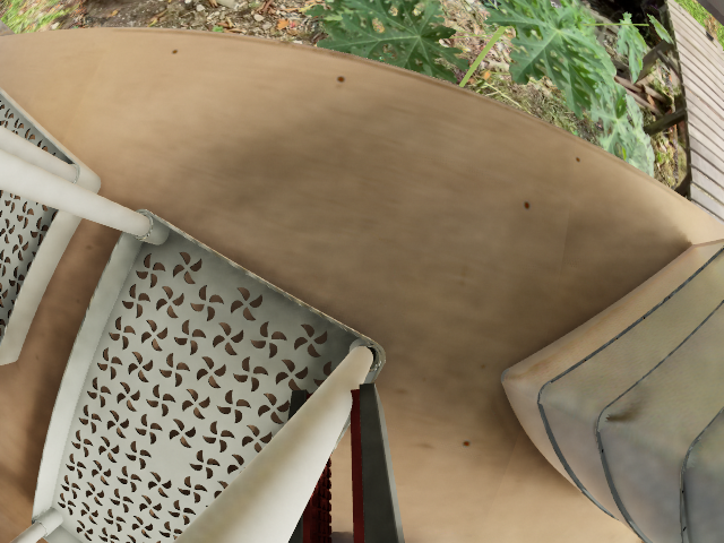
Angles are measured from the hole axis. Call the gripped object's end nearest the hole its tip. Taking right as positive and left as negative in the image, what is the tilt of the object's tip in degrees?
12°
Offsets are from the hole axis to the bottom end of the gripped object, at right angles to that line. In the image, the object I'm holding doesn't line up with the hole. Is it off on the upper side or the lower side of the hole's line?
upper
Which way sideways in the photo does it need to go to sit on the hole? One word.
right
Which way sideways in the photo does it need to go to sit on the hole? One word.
right
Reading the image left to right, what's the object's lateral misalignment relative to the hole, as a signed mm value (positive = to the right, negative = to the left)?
-3.8 mm
